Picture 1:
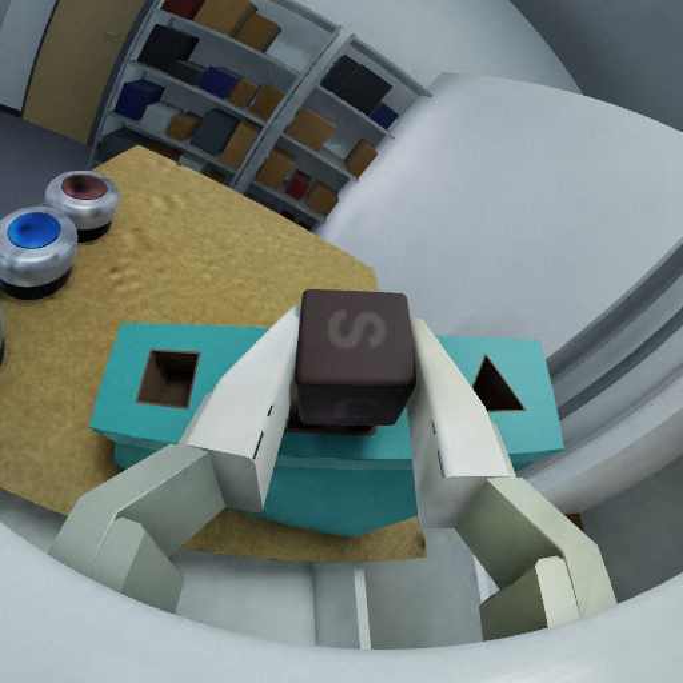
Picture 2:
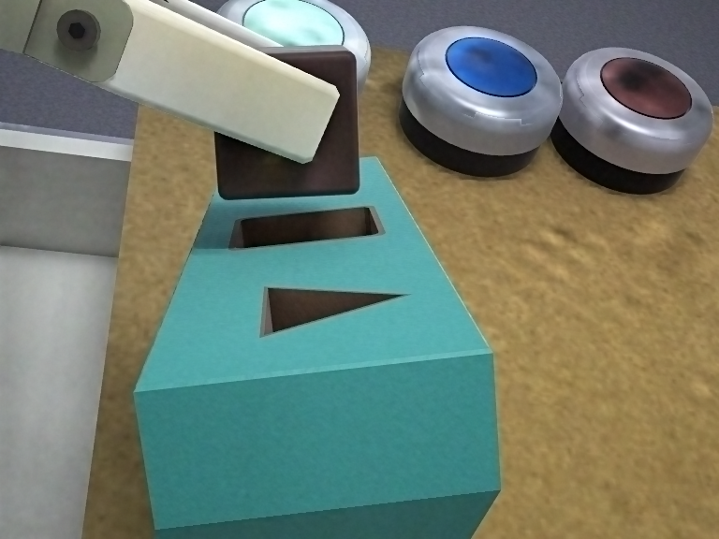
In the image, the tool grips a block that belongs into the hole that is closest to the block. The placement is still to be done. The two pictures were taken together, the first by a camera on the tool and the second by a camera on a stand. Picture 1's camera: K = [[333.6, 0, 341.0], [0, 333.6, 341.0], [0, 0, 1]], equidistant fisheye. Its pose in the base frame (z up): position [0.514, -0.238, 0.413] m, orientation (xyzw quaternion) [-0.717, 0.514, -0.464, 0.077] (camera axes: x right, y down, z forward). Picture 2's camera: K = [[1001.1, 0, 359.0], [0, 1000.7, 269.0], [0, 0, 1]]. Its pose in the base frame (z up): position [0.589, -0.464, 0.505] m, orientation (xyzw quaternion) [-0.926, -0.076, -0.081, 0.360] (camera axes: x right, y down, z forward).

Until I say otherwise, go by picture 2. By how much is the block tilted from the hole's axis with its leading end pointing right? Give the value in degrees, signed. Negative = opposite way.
-3.4
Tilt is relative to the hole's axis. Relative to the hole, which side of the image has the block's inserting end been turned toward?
Left
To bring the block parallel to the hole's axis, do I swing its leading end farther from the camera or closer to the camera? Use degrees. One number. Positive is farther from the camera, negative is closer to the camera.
-0.8
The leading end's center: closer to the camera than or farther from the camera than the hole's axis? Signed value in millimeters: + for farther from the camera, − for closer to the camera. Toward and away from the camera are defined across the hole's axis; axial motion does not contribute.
-7
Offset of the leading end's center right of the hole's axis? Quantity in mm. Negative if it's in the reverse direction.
-3
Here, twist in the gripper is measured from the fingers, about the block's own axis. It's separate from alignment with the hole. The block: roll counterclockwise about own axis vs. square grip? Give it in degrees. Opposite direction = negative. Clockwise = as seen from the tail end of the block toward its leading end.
5.0
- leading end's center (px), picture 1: [348, 383]
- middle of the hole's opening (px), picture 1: [328, 387]
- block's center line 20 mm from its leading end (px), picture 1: [353, 353]
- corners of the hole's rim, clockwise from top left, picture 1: [289, 347], [371, 351], [372, 431], [281, 427]
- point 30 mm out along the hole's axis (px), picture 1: [329, 350]
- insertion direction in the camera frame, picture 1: [-0.04, 0.51, 0.86]
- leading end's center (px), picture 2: [288, 186]
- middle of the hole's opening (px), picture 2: [306, 226]
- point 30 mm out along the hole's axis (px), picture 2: [293, 104]
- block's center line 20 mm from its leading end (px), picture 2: [284, 101]
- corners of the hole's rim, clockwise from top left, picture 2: [241, 219], [368, 206], [379, 234], [234, 249]
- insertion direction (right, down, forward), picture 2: [0.09, 0.96, 0.26]
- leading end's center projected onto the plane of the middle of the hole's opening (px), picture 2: [294, 233]
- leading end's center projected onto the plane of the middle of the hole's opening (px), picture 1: [346, 395]
